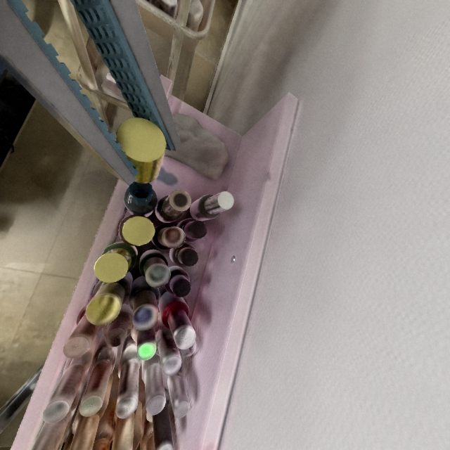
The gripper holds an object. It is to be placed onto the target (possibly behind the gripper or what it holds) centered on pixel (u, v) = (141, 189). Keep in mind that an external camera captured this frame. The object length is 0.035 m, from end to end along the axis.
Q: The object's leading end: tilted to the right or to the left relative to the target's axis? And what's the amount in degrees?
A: 0°
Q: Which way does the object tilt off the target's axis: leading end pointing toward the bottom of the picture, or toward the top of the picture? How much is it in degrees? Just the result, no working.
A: Down, 1°
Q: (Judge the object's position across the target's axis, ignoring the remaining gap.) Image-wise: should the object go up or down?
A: Down
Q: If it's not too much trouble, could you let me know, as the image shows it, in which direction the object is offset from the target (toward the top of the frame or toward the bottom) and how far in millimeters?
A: Toward the top of the frame, 9 mm
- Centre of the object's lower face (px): (141, 166)
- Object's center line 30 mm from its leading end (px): (142, 144)
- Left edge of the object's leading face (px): (122, 164)
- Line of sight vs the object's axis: 20°
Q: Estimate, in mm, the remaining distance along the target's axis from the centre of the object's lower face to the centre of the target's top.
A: Hard to tell when looking along the axis: probably 12 to 27 mm. A look from the side would help.
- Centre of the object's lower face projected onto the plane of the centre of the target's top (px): (141, 177)
